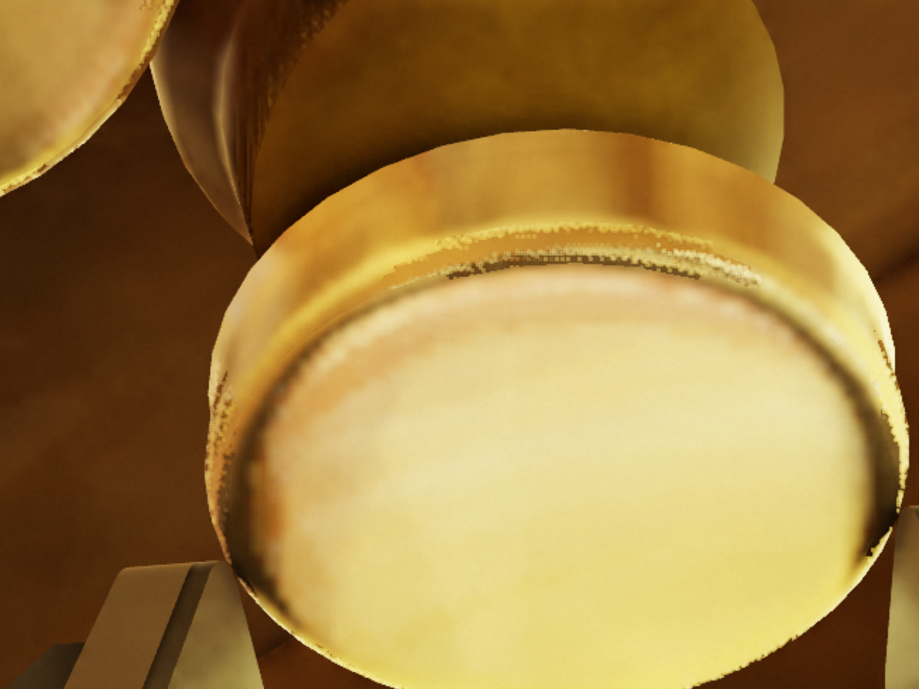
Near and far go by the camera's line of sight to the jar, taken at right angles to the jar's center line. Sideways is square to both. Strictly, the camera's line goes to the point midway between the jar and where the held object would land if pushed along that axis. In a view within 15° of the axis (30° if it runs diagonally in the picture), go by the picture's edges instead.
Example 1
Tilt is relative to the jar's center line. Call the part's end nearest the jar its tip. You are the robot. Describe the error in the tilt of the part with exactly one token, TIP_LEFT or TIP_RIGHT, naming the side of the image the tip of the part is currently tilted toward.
TIP_RIGHT
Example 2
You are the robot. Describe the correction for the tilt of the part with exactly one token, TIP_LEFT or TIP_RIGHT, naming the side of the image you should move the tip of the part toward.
TIP_LEFT
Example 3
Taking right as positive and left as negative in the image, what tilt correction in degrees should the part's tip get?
-15°
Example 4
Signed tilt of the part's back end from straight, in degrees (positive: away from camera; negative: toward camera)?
-6°
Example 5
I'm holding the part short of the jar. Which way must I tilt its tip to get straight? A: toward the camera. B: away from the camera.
A
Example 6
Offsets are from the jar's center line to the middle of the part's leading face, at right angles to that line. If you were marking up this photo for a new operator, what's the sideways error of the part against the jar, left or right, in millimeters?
Left, 6.5 mm
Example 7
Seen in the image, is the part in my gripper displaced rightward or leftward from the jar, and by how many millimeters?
Leftward, 6.5 mm
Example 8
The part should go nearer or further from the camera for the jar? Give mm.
Nearer, 8.2 mm.
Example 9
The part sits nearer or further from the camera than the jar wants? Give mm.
Further, 8.2 mm.
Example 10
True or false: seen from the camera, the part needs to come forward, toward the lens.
True
